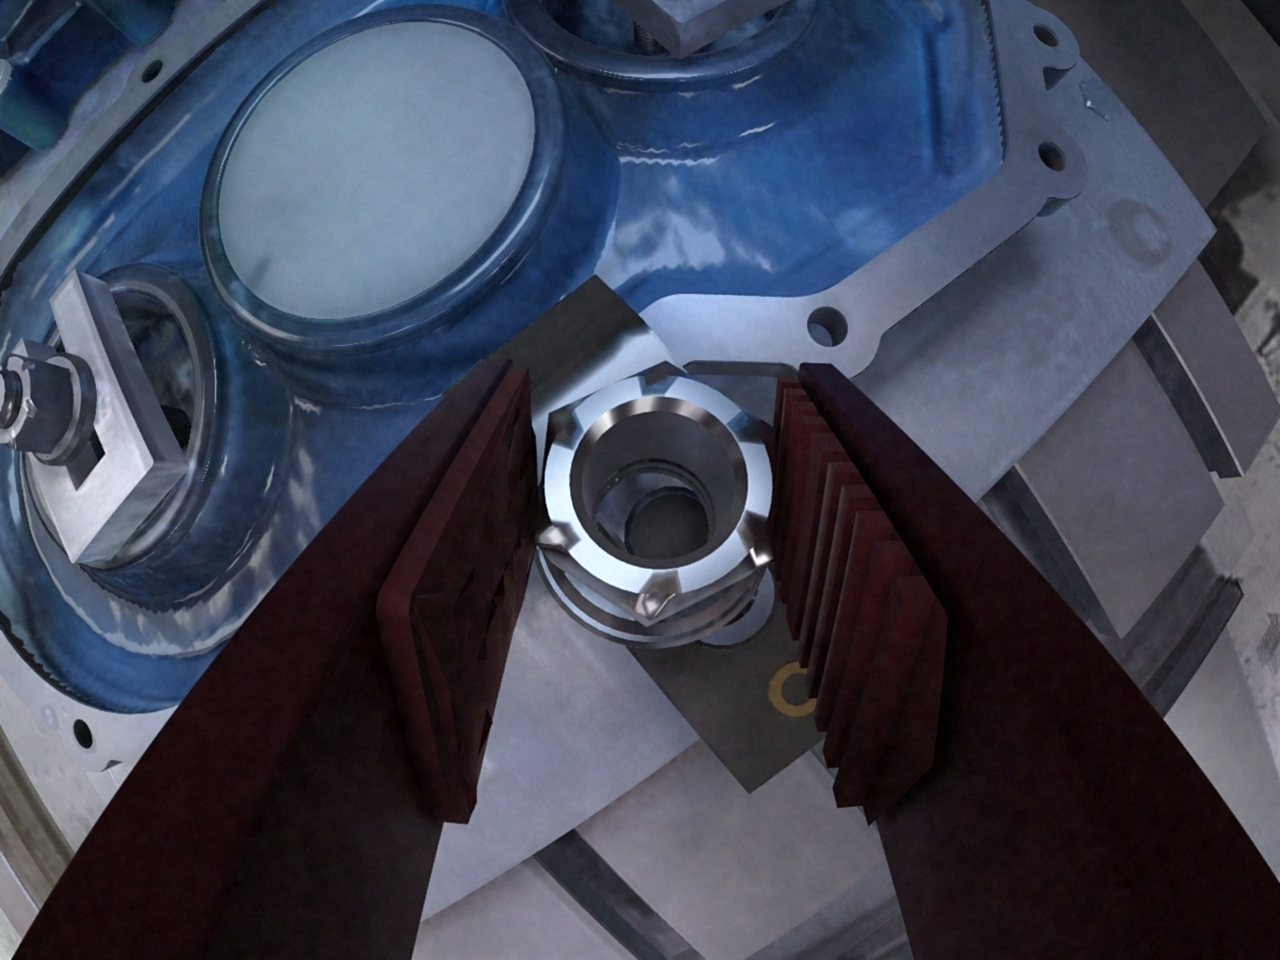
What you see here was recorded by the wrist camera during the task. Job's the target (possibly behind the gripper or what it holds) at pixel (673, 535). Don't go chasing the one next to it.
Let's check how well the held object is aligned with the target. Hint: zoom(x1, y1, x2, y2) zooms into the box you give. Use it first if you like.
zoom(460, 370, 820, 730)
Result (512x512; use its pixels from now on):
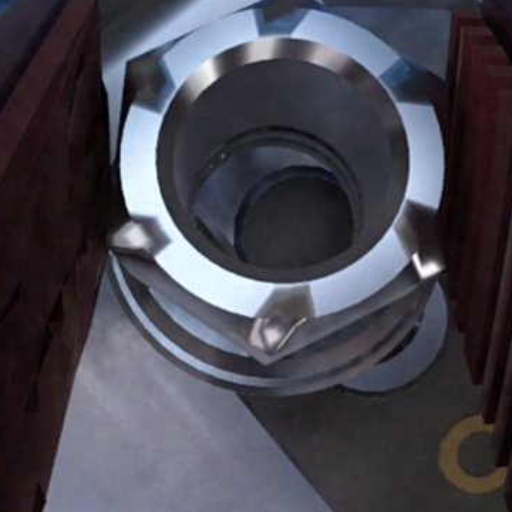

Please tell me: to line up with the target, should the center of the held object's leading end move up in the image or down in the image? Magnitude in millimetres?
down, 1 mm

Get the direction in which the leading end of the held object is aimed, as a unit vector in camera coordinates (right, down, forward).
[-0.01, 0.26, 0.97]

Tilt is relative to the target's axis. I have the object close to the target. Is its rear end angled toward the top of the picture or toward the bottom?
Top

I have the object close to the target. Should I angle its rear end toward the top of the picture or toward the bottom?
Bottom

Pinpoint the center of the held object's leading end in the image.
(273, 224)

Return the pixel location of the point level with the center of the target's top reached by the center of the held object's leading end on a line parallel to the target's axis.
(273, 222)

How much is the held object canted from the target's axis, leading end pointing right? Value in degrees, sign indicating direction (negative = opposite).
-2

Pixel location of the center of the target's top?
(303, 235)

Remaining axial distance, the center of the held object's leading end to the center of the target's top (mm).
Can't tell exactly from nearly end-on: roughly 2 to 13 mm. A side view would help.
